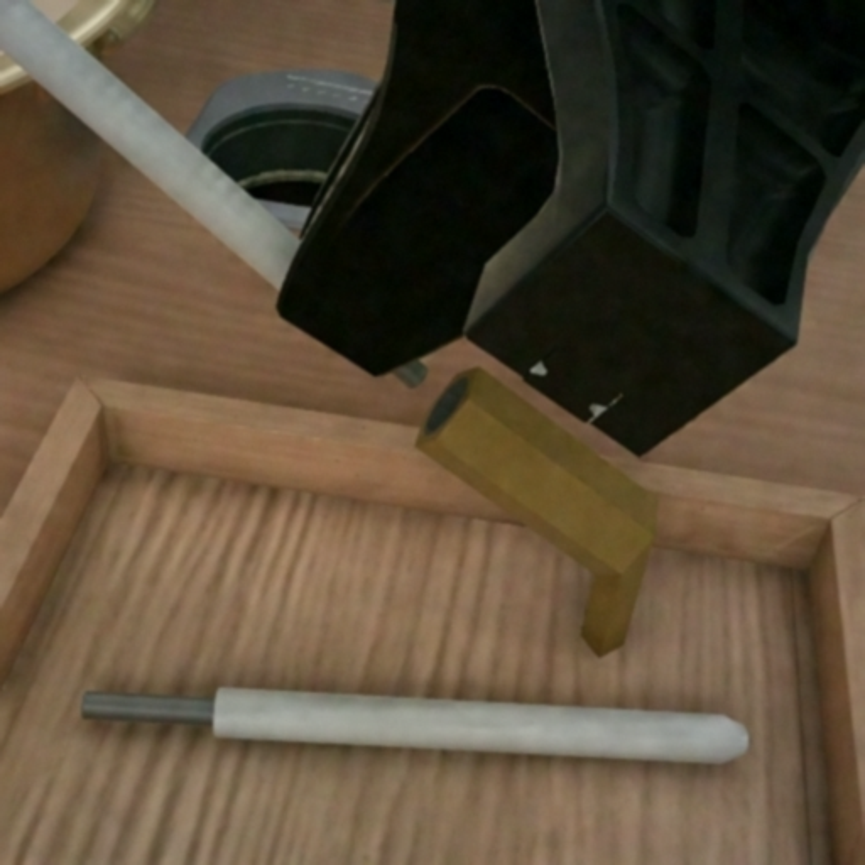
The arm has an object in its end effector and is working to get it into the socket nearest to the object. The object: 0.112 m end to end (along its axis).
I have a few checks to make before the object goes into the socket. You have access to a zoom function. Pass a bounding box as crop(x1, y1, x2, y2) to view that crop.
crop(350, 330, 520, 500)
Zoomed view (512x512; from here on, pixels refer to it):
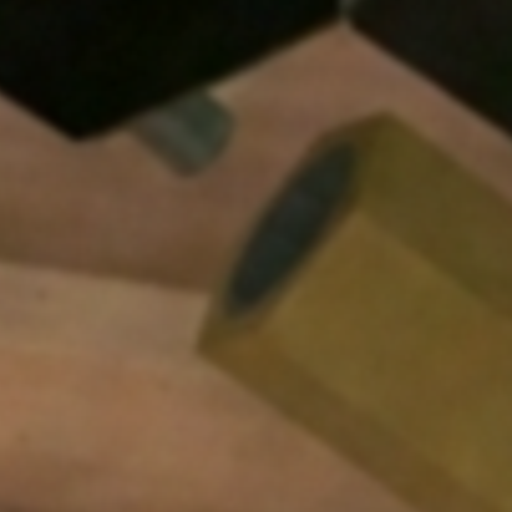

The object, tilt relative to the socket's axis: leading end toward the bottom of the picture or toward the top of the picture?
down

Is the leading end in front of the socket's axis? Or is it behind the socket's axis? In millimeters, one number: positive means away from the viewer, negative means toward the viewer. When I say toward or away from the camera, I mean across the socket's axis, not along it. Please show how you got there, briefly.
Leading end at [209, 148], socket at [288, 230]
Gap along the axis ≈ 6.0 mm
Pushed straight in, it lands at [293, 209]
Its miss has a component of 8.5 px away from the viewer
Scale that way ≈ 4.96 px/mm
Offset = 8.5 / 4.96 = 1.7 mm
Answer: 1.7

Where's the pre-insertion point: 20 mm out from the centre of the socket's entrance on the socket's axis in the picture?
[1, 21]

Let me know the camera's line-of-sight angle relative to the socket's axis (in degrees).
74°

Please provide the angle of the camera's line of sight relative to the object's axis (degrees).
72°

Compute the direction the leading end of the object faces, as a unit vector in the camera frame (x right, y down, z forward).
[0.71, 0.61, 0.34]

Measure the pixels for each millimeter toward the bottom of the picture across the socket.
18.0
